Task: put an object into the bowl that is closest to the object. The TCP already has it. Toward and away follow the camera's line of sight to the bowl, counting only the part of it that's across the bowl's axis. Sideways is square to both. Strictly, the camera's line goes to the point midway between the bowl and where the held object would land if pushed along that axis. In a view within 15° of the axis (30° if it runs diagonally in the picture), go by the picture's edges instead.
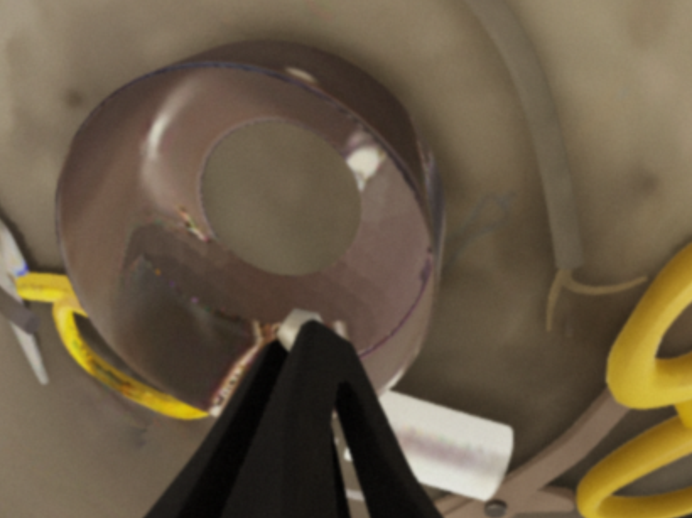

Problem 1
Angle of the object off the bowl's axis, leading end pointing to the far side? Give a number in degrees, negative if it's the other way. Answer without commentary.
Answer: 0

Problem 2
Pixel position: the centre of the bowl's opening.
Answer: (226, 270)

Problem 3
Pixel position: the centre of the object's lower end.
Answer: (305, 327)

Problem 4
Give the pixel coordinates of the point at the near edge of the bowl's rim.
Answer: (321, 98)

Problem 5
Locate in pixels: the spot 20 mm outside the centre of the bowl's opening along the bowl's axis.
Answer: (193, 312)

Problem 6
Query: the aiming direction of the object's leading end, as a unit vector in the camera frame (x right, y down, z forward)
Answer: [0.34, -0.36, 0.87]

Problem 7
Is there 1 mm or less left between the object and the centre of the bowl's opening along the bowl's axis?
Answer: no

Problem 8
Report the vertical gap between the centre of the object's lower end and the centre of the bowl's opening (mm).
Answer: 12

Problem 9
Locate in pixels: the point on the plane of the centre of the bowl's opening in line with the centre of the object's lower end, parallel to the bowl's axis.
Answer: (318, 299)
